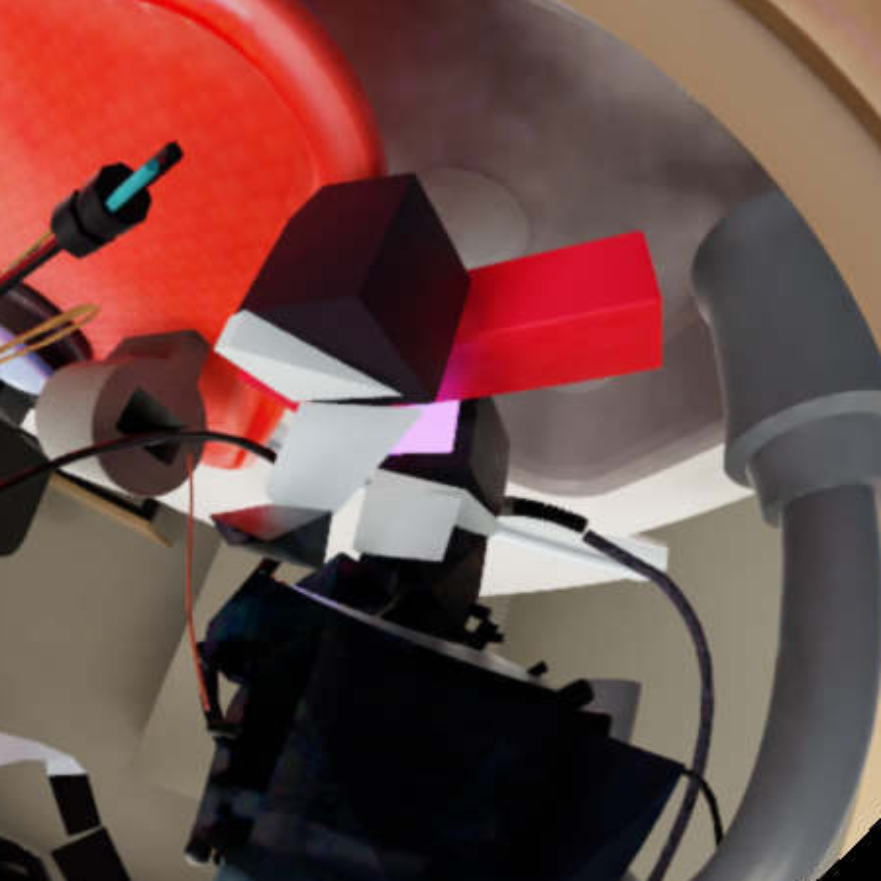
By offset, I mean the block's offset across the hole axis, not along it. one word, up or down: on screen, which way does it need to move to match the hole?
down
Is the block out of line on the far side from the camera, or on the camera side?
On the camera side, 12 mm.
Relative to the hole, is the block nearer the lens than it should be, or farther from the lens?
Nearer
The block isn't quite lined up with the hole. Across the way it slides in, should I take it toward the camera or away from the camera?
away
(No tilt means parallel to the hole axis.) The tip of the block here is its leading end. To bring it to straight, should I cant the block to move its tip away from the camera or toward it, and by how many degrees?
Tip away from the camera, 3°
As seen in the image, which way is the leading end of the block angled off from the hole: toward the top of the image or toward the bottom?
bottom
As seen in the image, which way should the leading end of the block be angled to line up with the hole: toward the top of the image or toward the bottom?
top
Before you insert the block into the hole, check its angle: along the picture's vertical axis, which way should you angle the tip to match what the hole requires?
Up
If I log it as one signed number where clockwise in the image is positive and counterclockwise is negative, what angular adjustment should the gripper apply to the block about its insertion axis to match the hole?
11°
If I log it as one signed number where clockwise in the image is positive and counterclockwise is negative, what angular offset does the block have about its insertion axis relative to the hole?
-11°
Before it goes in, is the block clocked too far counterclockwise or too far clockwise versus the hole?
counterclockwise
